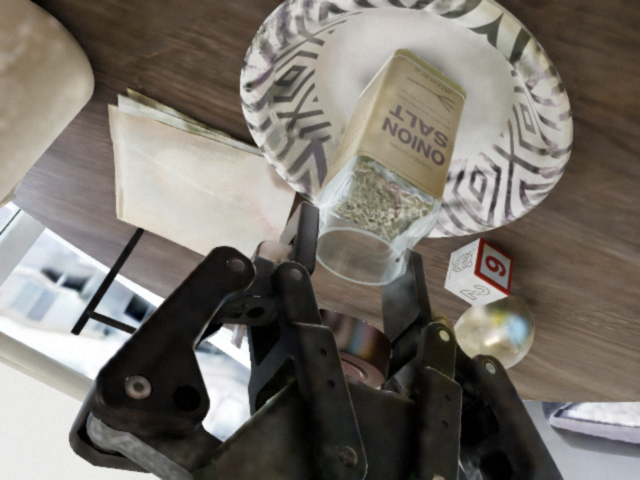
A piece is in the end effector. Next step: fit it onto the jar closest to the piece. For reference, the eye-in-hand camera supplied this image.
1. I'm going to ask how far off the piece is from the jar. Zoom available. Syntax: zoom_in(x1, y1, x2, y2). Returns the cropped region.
zoom_in(240, 170, 440, 370)
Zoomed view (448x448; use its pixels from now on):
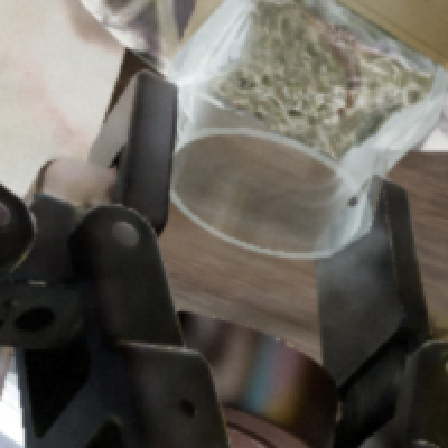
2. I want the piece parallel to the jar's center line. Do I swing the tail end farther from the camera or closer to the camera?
closer
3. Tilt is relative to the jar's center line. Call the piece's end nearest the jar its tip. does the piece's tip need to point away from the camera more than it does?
yes
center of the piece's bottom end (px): x=203, y=370
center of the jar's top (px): x=263, y=197
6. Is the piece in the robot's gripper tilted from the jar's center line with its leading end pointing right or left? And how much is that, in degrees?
left, 4.7°
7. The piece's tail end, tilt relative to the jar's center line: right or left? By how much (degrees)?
right, 4.7°
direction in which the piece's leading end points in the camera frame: [0.23, -0.82, 0.52]
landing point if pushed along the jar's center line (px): x=258, y=204
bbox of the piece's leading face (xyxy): [72, 306, 339, 424]
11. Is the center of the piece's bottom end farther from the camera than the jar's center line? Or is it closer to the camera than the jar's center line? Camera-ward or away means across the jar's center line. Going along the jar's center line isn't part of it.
farther
